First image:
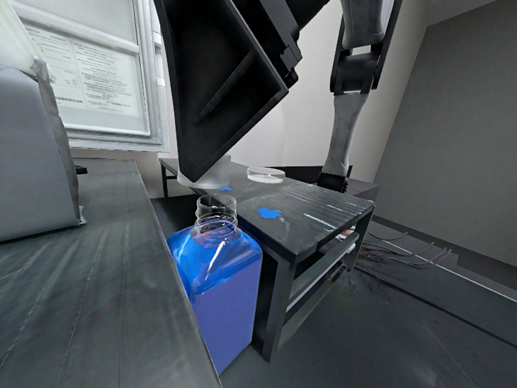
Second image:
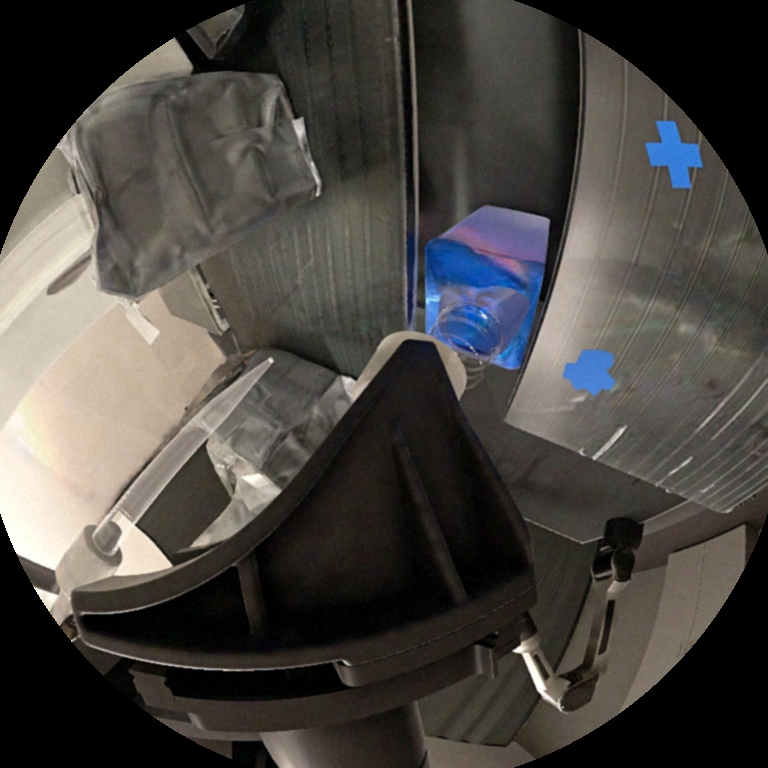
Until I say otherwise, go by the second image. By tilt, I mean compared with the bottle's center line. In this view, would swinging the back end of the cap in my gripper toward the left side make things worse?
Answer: No
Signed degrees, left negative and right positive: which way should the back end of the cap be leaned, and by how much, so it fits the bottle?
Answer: -5°
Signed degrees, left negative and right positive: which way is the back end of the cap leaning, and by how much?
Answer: +5°
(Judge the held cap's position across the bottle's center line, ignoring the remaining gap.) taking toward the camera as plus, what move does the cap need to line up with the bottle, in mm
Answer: -4 mm
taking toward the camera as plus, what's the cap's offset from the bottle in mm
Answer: +4 mm
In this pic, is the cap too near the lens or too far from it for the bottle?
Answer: Too near
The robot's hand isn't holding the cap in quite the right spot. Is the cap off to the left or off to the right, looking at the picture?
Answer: It's off to the left.
